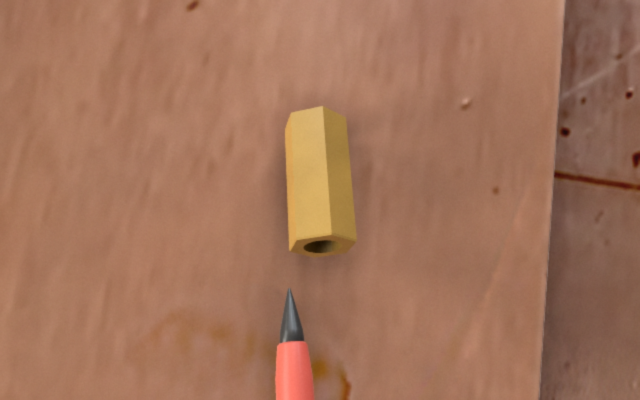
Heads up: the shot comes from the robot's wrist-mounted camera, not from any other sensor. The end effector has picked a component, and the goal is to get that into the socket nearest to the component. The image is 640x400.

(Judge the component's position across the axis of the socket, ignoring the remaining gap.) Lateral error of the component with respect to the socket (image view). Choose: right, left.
Left

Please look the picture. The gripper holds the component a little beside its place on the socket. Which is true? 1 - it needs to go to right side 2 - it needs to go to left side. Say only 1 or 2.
1

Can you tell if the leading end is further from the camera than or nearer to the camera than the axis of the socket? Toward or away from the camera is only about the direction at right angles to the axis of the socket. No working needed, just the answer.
Further

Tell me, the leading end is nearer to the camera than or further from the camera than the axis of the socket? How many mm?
3 mm further

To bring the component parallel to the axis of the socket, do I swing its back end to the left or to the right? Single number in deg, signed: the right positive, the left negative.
-1

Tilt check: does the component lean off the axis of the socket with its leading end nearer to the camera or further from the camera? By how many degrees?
0°

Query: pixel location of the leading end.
[289, 288]

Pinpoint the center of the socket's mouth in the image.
[322, 246]

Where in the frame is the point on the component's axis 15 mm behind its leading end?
[292, 349]

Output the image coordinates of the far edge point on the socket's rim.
[322, 252]

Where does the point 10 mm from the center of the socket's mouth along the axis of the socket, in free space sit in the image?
[325, 285]

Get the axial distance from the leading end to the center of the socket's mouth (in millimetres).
9

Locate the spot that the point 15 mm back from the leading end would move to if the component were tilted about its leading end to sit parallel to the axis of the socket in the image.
[291, 349]

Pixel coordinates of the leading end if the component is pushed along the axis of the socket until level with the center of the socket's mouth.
[287, 252]
